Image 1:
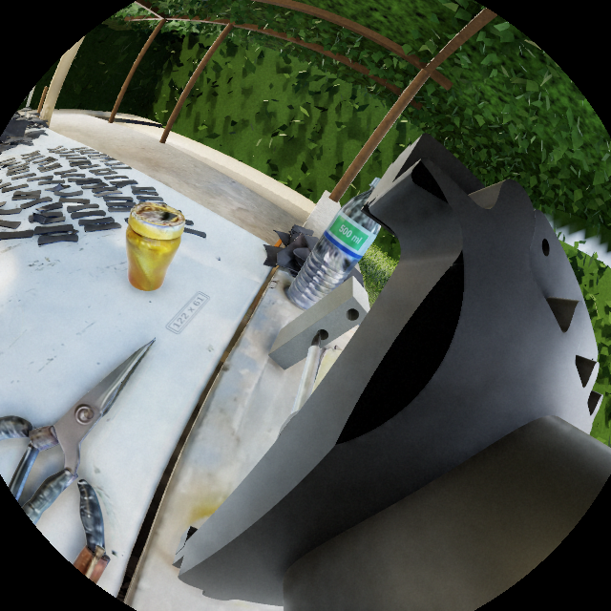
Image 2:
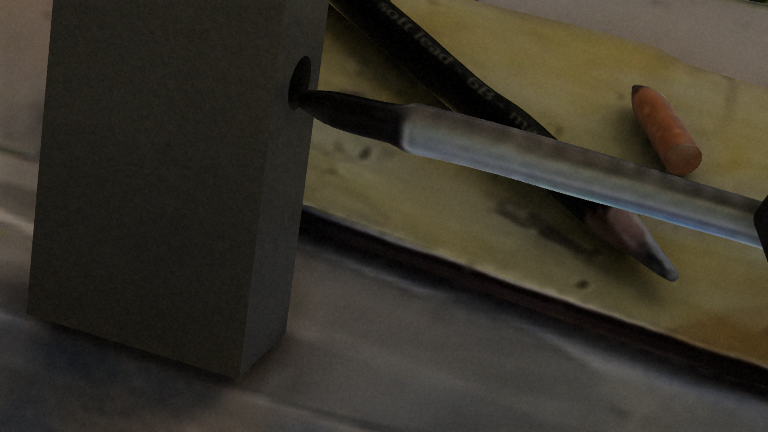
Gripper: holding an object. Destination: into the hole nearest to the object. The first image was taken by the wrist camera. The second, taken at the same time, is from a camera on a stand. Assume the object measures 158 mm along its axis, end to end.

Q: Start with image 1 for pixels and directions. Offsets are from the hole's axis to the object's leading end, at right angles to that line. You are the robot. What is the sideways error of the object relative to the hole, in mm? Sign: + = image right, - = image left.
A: -3 mm

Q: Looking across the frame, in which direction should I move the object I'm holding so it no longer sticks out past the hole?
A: To the right.

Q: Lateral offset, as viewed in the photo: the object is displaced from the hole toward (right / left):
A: Left
